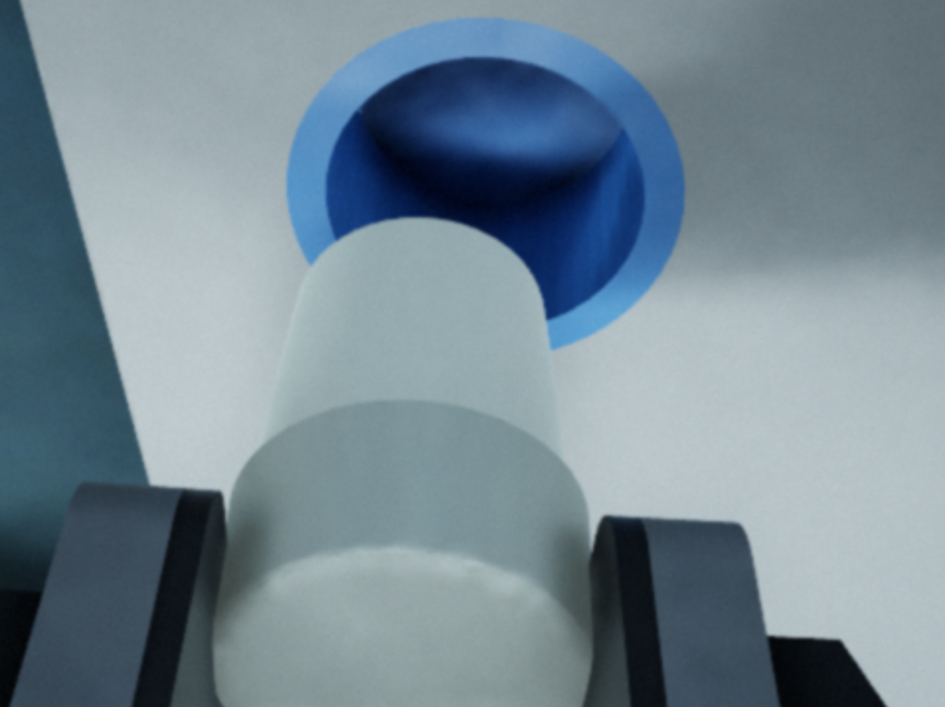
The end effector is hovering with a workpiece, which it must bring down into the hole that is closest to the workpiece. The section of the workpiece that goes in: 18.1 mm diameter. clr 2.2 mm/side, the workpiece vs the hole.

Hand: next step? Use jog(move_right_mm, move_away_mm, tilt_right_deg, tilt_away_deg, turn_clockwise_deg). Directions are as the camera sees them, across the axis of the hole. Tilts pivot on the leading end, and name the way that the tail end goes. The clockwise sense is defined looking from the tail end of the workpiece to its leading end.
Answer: jog(3.6, -3.0, -2, -4, 0)
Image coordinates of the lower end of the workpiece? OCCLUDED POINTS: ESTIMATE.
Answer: (421, 310)
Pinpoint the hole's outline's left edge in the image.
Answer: (325, 187)
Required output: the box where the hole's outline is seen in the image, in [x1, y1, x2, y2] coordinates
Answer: [325, 56, 644, 330]
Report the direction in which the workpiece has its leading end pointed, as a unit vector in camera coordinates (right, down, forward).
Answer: [0.02, -0.69, 0.72]
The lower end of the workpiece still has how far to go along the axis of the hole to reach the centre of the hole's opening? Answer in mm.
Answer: 9.3 mm
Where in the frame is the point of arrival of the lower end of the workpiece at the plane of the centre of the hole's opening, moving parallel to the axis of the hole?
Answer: (430, 233)
